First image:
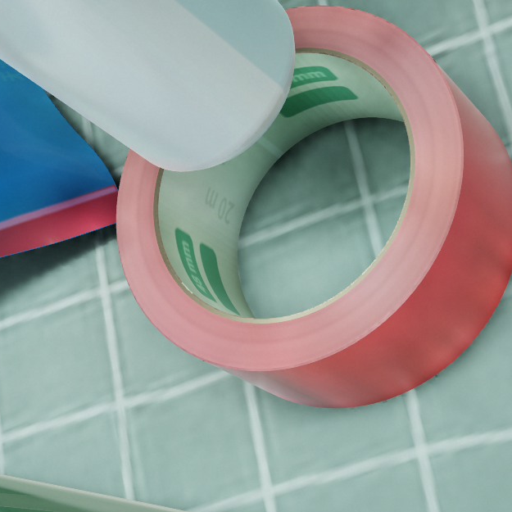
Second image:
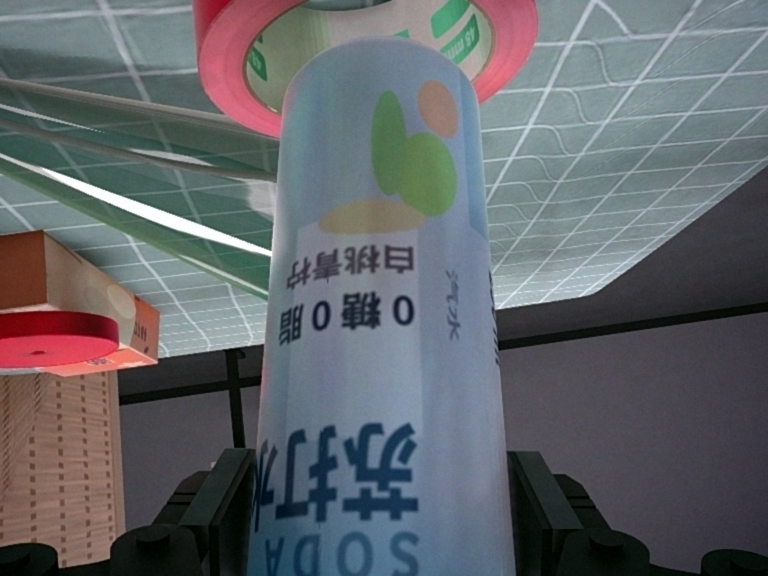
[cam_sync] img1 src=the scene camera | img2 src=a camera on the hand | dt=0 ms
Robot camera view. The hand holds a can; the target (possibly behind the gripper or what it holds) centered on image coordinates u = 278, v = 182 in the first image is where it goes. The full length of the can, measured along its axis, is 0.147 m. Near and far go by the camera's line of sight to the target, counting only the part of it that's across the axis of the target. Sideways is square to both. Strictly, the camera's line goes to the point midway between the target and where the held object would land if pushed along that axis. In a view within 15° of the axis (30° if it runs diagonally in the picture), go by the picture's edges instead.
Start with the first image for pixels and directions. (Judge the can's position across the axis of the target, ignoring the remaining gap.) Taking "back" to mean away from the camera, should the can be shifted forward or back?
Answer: forward

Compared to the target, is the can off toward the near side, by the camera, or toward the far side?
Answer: Toward the far side, 15.6 mm.

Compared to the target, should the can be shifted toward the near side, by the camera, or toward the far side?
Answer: Toward the near side, 15.6 mm.

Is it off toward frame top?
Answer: Yes

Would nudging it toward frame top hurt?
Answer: Yes

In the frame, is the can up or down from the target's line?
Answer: It's up from the line in the frame.

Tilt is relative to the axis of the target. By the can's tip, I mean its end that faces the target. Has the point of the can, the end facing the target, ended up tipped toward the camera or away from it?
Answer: Toward the camera

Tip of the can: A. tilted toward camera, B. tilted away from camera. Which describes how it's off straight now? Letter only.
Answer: A
